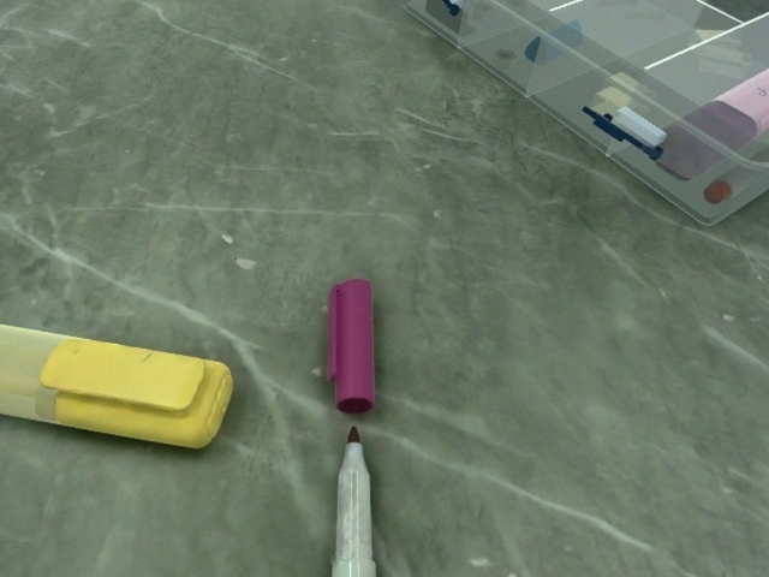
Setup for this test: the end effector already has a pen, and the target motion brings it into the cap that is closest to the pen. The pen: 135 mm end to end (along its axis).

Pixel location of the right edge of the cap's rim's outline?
(372, 405)
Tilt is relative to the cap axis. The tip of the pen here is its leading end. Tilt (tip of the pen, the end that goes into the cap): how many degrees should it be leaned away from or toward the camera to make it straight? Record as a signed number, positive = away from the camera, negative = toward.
-3°
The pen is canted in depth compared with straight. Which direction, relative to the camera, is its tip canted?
Away from the camera
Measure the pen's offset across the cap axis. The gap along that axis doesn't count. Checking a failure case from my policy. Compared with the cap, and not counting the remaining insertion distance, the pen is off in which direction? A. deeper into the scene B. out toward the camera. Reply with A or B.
A
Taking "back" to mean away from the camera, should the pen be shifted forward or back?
forward
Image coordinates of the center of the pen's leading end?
(353, 426)
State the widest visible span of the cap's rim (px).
34
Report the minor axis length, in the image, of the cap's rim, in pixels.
15
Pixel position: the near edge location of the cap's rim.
(355, 398)
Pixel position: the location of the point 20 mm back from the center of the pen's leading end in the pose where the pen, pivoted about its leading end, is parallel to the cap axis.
(355, 501)
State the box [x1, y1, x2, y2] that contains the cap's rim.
[338, 398, 371, 413]
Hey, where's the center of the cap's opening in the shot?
(355, 405)
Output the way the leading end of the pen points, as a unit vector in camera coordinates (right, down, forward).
[-0.03, -0.76, 0.65]
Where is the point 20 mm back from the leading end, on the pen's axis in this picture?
(353, 499)
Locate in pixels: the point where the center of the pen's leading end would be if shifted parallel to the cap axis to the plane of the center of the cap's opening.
(353, 408)
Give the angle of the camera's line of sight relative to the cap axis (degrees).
64
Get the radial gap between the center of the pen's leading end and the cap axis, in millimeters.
1.6
